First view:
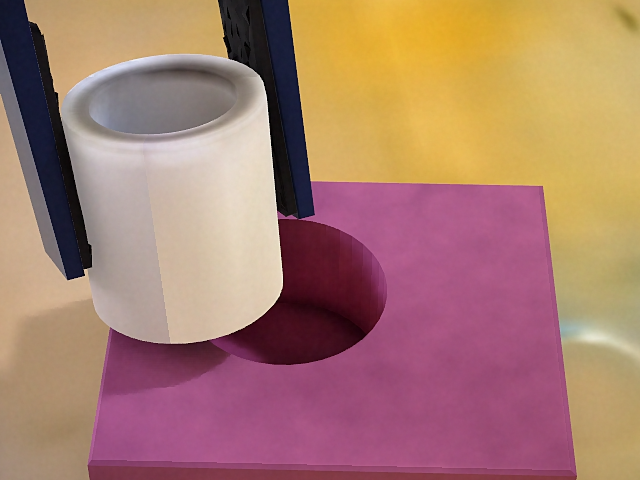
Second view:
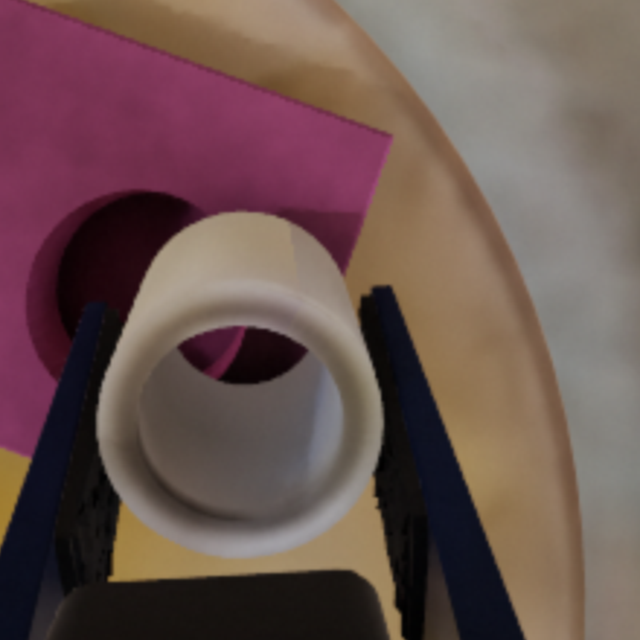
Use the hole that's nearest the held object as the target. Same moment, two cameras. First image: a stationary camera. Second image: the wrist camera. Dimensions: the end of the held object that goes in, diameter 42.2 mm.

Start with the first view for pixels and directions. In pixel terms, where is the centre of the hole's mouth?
[285, 288]

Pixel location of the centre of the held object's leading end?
[188, 290]

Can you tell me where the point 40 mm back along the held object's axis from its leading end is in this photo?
[167, 130]

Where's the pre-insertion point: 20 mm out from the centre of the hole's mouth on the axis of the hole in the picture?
[284, 224]

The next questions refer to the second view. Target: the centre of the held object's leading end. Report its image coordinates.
[243, 312]

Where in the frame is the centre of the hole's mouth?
[137, 301]

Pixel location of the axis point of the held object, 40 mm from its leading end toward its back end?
[241, 403]

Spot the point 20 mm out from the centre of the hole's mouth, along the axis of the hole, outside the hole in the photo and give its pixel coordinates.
[123, 313]

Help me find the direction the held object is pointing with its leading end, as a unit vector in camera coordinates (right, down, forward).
[-0.01, -0.16, 0.99]

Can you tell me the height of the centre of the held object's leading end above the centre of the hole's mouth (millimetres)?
5 mm

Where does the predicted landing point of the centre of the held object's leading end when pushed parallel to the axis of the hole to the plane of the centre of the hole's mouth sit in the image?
[244, 310]

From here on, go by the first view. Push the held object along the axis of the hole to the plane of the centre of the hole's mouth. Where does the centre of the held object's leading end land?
[189, 305]

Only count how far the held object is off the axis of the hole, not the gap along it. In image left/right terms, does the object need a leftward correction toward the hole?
No

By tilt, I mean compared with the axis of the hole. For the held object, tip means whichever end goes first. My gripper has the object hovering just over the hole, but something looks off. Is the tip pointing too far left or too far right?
Too far right.

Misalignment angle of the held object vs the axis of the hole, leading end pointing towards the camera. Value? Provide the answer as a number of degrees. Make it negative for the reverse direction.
12.8

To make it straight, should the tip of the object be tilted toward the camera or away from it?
The tip should be tilted 12.8° away from the camera.

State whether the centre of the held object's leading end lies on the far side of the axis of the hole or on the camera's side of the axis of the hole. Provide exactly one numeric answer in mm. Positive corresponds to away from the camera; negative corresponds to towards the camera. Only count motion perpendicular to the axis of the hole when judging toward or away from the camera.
-4

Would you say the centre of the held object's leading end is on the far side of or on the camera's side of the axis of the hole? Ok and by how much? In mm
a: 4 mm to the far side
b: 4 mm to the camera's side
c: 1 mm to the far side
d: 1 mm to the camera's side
b

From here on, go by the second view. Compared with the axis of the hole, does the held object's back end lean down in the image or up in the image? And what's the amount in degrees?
down, 13.2°

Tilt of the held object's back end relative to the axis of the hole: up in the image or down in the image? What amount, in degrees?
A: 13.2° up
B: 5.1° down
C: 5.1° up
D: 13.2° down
D
